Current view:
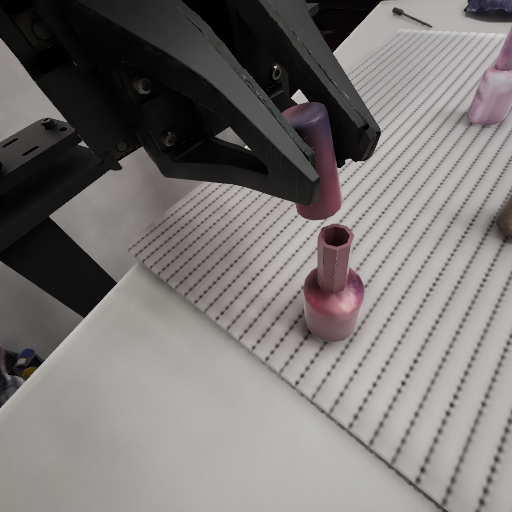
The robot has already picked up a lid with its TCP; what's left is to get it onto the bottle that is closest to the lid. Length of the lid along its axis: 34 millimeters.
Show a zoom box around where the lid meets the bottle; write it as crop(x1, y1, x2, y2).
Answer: crop(210, 60, 410, 260)
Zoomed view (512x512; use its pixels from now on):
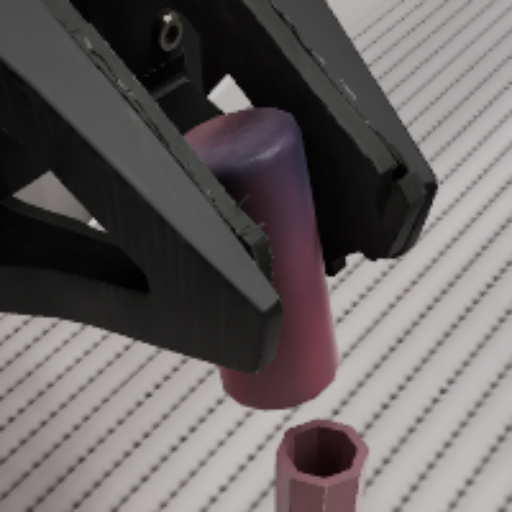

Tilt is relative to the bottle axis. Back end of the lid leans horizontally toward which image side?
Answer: Left

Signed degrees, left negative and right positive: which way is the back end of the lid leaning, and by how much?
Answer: -9°

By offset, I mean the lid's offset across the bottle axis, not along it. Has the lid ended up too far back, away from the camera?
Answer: Yes

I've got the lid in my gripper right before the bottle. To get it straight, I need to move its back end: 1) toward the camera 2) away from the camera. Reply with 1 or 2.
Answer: 1

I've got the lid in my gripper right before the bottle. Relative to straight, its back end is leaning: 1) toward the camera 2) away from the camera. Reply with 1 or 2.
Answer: 2
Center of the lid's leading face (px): (279, 374)
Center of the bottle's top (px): (321, 451)
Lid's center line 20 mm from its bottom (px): (253, 248)
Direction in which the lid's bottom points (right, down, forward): [0.32, 0.63, 0.71]
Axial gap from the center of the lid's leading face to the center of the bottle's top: 5.9 mm
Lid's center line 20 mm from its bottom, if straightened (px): (280, 248)
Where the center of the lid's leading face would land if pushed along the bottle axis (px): (279, 403)
